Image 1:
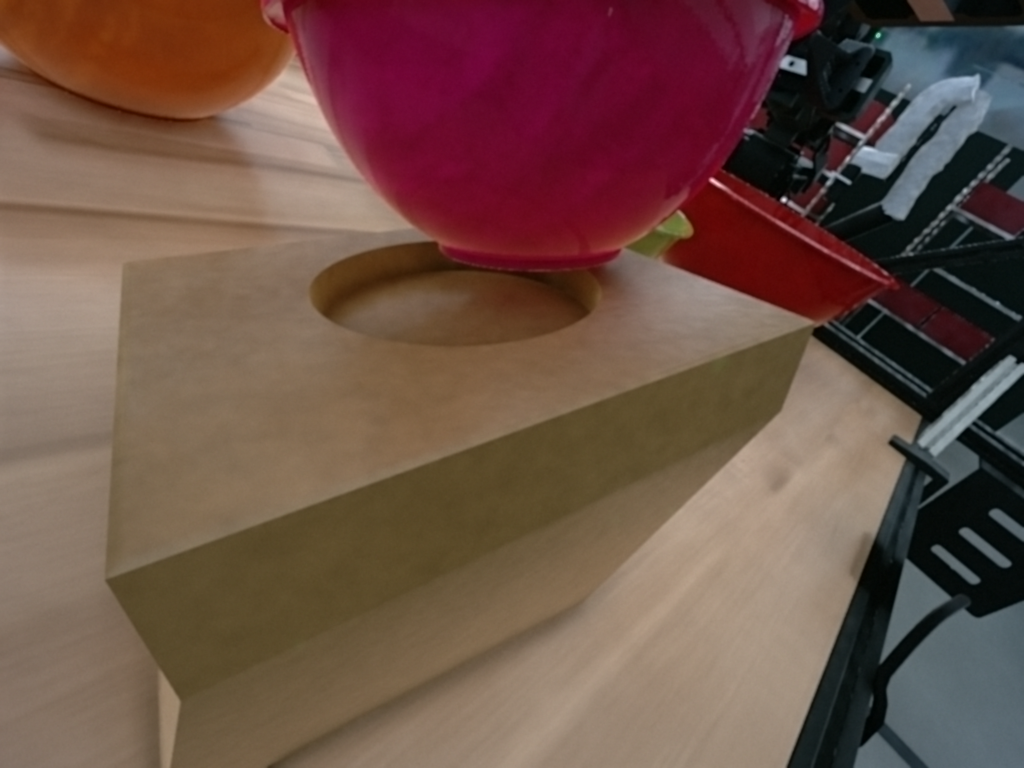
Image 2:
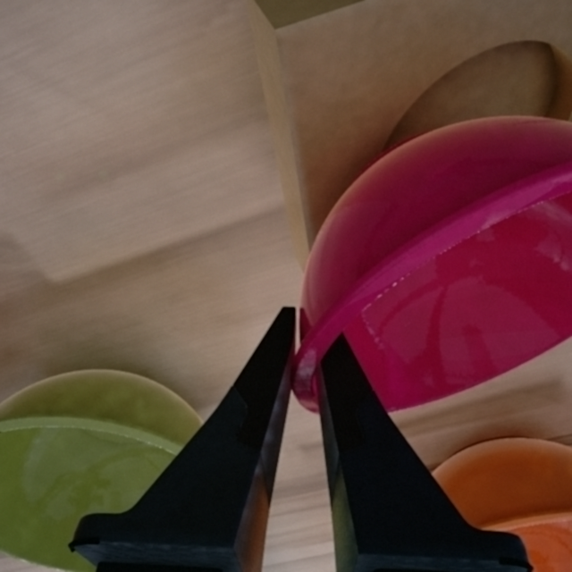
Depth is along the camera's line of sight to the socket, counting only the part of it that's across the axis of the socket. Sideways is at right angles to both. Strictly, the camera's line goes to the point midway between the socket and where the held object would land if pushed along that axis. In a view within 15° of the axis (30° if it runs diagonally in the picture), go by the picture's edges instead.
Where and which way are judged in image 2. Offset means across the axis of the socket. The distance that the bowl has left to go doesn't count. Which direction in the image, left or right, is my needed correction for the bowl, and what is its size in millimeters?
Right, 23.3 mm

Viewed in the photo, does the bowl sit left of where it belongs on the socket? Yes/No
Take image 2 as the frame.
Yes

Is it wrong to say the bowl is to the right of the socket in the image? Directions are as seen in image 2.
Yes

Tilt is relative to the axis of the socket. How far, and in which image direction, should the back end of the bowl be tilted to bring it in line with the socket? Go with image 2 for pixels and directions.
3° to the right

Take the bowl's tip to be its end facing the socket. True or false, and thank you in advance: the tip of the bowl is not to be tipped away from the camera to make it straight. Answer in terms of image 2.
False

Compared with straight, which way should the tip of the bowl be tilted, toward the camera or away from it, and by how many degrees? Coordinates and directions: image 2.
Away from the camera, 3°
